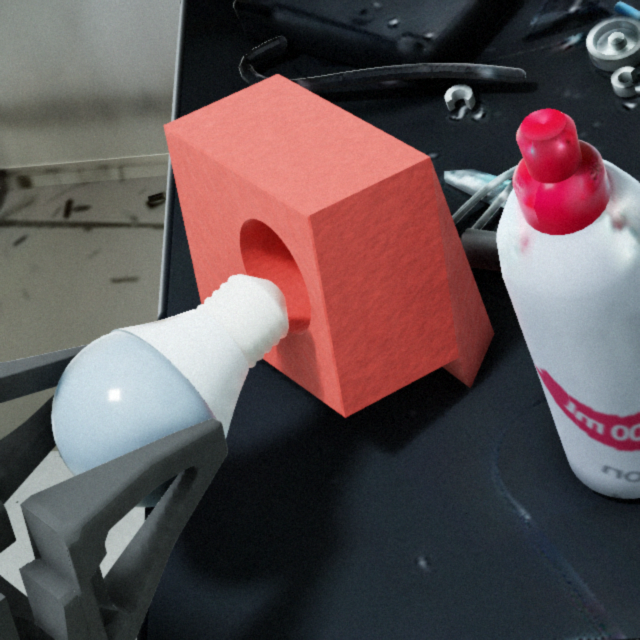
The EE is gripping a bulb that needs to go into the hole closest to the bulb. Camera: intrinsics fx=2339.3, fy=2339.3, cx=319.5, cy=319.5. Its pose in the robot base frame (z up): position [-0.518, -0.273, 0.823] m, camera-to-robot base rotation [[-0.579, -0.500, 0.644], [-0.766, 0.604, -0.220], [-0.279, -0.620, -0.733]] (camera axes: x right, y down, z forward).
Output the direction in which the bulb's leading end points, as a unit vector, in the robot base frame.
[0.17, -0.98, -0.06]

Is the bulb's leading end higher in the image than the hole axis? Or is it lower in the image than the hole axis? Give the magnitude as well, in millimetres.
4.1 mm lower

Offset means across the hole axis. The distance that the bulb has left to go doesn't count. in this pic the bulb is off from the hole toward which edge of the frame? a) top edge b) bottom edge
b

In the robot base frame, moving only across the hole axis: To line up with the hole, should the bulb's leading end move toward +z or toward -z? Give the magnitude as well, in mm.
0.1 mm -z

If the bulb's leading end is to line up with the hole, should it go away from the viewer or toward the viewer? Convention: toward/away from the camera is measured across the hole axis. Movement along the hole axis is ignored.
Away

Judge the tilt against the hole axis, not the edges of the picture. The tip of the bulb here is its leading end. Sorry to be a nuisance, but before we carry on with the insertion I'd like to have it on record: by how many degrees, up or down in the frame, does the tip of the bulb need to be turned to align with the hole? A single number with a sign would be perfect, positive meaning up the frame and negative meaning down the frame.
-15°

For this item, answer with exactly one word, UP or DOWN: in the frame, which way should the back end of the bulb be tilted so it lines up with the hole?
UP

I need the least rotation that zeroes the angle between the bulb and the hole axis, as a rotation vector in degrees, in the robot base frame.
[12, 3, -9]
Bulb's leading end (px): (274, 291)
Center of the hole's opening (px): (274, 276)
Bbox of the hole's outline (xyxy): [239, 218, 310, 334]
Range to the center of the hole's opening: 75.1 cm
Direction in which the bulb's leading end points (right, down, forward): [0.68, -0.64, 0.37]
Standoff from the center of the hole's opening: 4.4 mm
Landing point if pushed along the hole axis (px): (285, 286)
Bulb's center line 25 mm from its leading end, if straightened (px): (208, 324)
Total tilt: 15°
